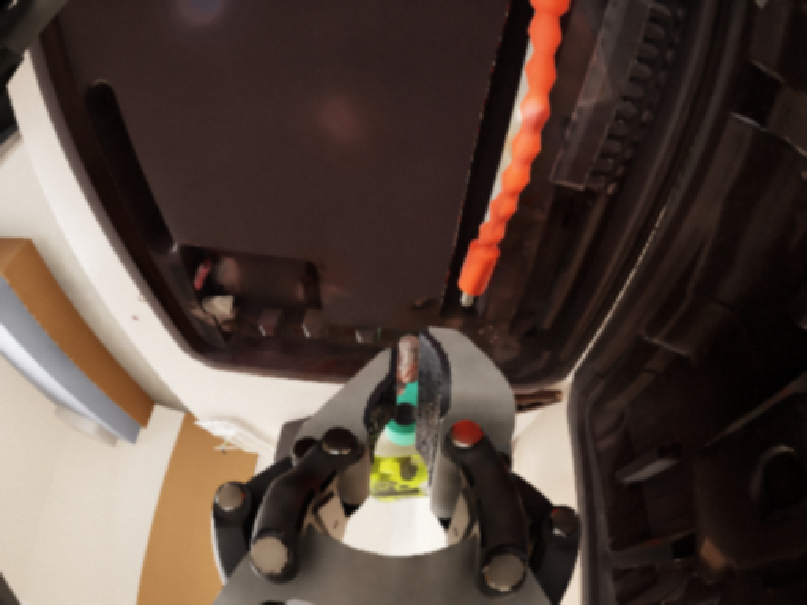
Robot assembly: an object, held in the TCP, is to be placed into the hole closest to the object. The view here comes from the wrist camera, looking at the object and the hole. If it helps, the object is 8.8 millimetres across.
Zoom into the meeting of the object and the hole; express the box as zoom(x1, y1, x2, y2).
zoom(330, 300, 490, 460)
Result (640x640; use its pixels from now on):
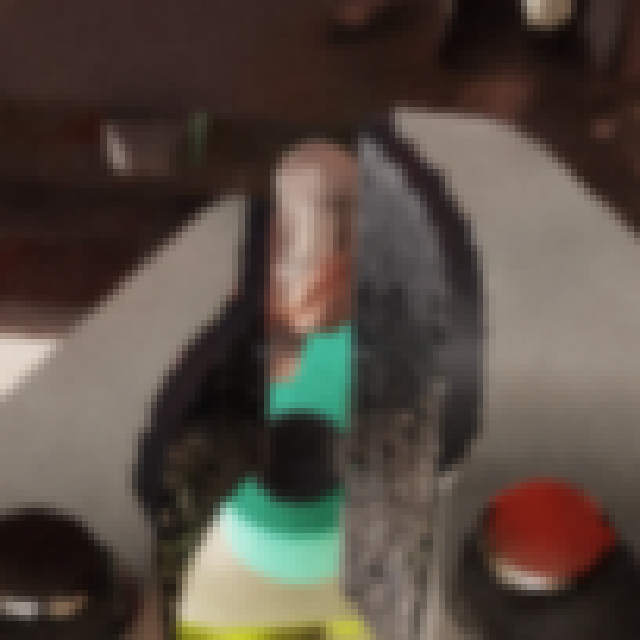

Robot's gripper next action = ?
Swing the object's back end 6 degrees toward the viewer, pivoting on its leading end. Shift the object 2.0 mm to the left and 1.6 mm toward the viewer. Then push it straight in.
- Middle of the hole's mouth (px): (298, 456)
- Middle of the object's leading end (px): (316, 303)
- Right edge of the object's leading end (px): (362, 303)
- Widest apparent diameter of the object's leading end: 92 px
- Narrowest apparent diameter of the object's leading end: 72 px
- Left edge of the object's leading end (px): (270, 303)
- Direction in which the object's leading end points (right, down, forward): [0.00, 0.75, 0.66]
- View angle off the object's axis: 37 degrees
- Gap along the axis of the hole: 33.6 mm
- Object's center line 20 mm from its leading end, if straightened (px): (317, 188)
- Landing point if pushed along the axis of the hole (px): (316, 444)
